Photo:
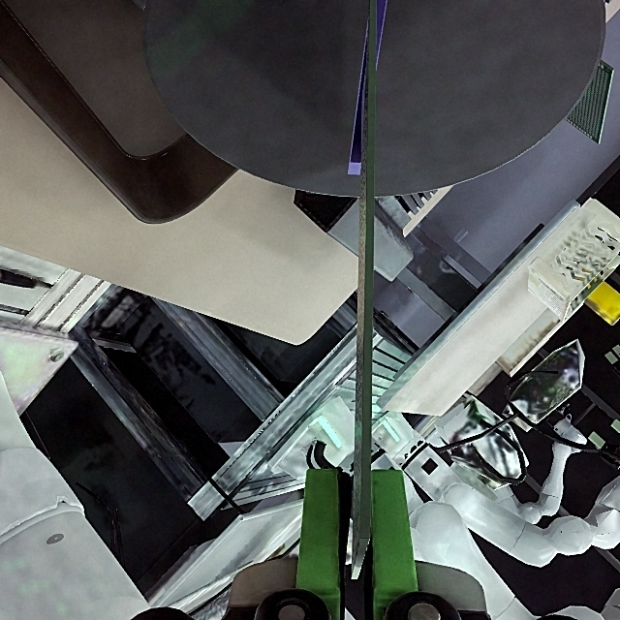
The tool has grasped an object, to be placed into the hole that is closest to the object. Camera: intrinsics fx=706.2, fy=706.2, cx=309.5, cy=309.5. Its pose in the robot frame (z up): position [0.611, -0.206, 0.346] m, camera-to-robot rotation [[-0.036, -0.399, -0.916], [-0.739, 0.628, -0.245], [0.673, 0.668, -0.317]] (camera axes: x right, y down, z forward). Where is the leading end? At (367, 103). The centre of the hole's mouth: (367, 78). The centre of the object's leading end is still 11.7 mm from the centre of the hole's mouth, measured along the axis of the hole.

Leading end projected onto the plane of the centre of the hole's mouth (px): (367, 70)
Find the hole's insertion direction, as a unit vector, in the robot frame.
[0.00, -0.71, -0.71]
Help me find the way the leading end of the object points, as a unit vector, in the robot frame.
[-0.03, -0.71, -0.71]
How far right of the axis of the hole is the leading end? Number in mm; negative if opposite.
0
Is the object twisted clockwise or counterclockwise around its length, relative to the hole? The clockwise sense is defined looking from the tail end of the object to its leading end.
Counterclockwise
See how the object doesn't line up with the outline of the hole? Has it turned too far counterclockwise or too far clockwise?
counterclockwise
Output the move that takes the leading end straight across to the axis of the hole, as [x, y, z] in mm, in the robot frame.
[-3.1, -0.1, 0.1]
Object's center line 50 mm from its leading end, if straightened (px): (364, 265)
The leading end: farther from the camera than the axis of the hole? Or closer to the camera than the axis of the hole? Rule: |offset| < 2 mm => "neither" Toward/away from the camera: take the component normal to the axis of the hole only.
Closer
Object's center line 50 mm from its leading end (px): (364, 262)
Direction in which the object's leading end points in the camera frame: [0.05, -0.91, 0.42]
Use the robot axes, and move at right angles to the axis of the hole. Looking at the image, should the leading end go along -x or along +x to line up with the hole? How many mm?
-x, 3 mm
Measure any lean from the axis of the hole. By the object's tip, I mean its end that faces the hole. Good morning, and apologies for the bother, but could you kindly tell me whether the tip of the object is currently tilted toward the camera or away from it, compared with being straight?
Away
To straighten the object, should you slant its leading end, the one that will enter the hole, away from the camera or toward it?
toward
